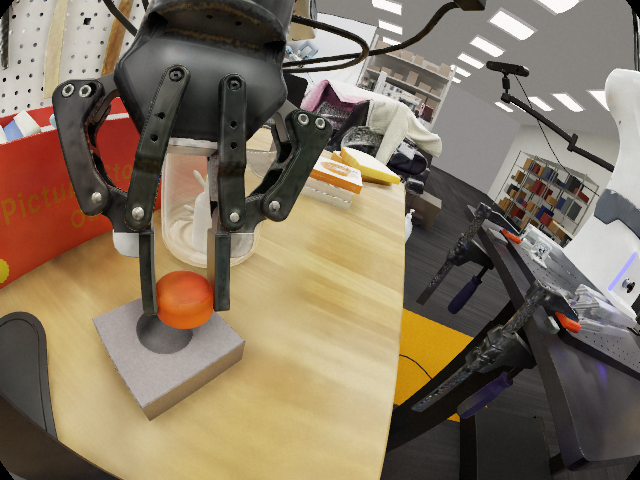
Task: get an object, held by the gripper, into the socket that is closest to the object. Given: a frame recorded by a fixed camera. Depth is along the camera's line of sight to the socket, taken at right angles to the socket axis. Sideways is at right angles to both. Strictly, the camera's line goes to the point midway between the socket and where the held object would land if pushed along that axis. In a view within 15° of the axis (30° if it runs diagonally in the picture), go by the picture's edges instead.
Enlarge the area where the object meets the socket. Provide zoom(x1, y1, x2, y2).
zoom(110, 240, 260, 390)
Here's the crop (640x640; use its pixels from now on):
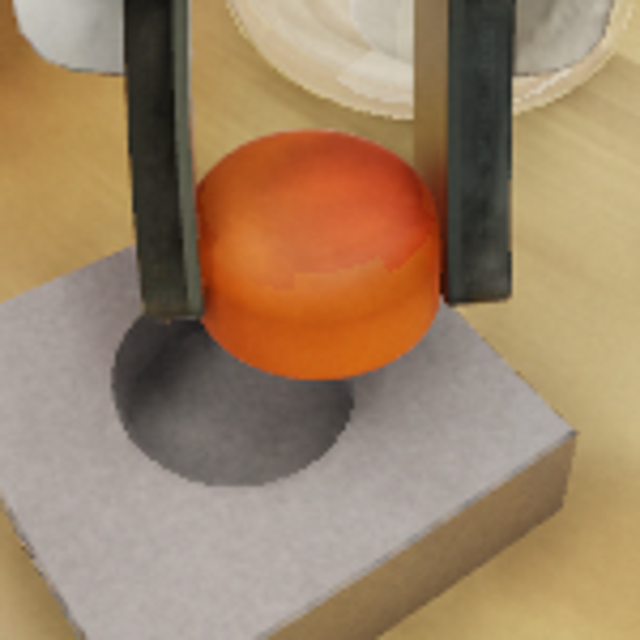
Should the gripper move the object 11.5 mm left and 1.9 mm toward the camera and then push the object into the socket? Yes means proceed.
No. Swing the object's rear end 6° toward the camera, pivoting on its bottom. Then make that move, and slide it straight in.
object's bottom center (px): [317, 288]
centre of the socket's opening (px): [232, 377]
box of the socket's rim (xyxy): [111, 280, 355, 486]
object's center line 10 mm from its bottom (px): [313, 222]
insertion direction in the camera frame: [-0.32, 0.81, 0.49]
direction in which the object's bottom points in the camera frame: [-0.25, 0.87, 0.42]
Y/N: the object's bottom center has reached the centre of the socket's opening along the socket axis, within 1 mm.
no
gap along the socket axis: 13.8 mm
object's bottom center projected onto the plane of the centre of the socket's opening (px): [320, 360]
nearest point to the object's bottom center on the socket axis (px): [222, 305]
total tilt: 7°
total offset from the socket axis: 11.6 mm
